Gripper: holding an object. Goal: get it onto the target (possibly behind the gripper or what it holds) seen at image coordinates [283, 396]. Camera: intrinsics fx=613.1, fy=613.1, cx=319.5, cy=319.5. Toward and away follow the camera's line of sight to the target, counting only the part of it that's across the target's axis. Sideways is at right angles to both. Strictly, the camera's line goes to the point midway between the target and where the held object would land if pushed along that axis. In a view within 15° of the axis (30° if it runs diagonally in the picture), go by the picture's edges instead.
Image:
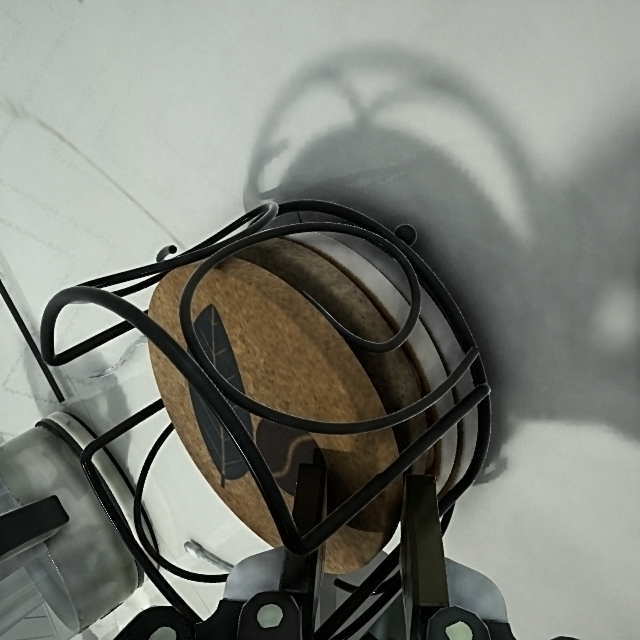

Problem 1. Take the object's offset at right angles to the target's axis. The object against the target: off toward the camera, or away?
toward the camera
